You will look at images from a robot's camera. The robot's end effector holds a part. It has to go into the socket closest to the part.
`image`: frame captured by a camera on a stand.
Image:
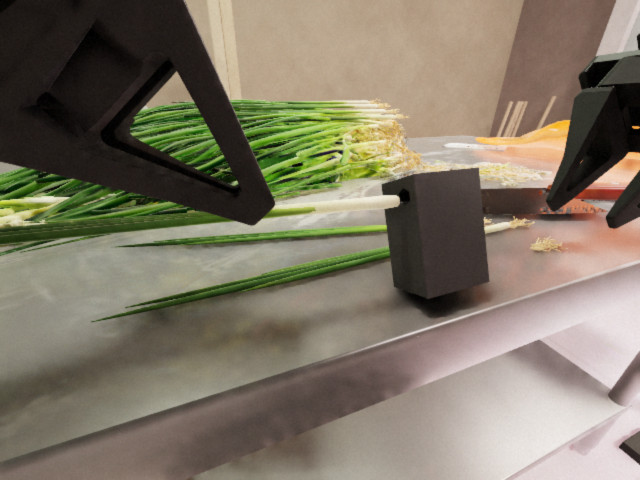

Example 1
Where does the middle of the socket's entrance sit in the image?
[404, 196]
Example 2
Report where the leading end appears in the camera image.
[399, 200]
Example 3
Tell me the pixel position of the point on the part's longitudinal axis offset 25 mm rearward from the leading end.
[354, 204]
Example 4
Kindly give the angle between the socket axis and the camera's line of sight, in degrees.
54
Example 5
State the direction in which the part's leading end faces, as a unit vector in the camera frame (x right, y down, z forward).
[0.96, -0.12, 0.25]
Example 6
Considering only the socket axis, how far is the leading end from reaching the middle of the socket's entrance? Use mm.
2.5 mm
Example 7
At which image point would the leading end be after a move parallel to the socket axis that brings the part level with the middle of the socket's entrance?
[403, 200]
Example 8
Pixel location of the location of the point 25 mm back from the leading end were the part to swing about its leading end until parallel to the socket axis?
[356, 206]
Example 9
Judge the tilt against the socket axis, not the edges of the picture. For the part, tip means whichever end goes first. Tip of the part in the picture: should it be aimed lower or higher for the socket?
higher
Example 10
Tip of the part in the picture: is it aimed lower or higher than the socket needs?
lower
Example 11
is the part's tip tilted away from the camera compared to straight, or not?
no
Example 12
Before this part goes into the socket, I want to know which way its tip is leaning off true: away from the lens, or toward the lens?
Toward the lens
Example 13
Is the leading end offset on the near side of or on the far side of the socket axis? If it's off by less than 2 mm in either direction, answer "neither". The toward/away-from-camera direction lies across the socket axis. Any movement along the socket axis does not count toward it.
neither
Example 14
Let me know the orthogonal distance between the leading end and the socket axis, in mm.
2.0
